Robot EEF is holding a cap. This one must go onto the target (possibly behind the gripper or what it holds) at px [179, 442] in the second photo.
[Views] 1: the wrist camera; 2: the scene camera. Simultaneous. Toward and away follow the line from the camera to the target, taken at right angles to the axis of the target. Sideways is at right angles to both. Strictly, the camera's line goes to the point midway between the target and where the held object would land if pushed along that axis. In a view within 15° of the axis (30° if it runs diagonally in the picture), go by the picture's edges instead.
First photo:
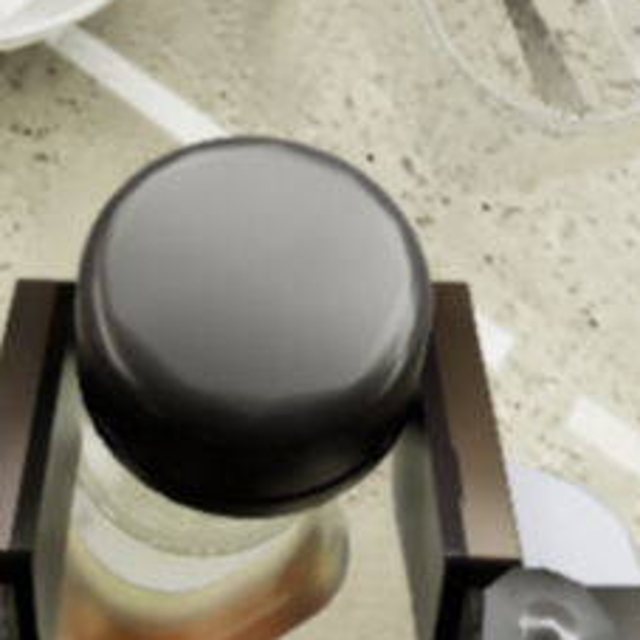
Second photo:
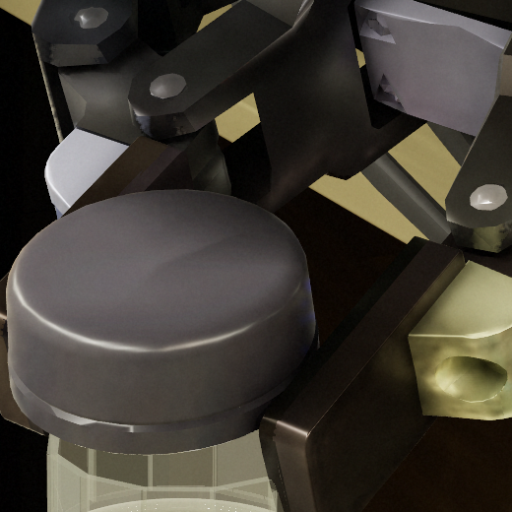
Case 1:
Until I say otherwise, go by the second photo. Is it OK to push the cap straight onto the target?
Not yet. Tilt the cap's tail end 4° to the right and 14° away from the viewer, pivoting on its lower end. Shift the cap 2 mm to the right and 1 mm toward the viewer. Then guide it straight on.
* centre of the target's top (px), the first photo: (219, 368)
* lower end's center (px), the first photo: (247, 344)
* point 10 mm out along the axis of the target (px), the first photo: (229, 344)
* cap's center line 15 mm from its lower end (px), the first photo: (254, 271)
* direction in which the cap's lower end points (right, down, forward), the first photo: [-0.06, 0.70, 0.71]
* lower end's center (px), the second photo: (165, 366)
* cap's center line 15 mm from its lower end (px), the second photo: (157, 268)
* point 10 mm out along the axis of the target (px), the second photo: (179, 369)
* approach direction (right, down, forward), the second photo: [0.01, 0.94, 0.33]
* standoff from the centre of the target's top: 10 mm
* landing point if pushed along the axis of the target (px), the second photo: (165, 439)
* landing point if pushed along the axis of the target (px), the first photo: (237, 368)
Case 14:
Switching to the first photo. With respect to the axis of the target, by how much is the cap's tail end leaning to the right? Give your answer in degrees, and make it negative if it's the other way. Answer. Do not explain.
-9
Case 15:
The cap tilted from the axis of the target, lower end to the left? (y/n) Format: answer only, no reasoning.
no
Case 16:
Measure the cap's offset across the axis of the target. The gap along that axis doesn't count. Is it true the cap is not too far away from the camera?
No
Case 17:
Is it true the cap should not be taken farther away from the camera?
Yes
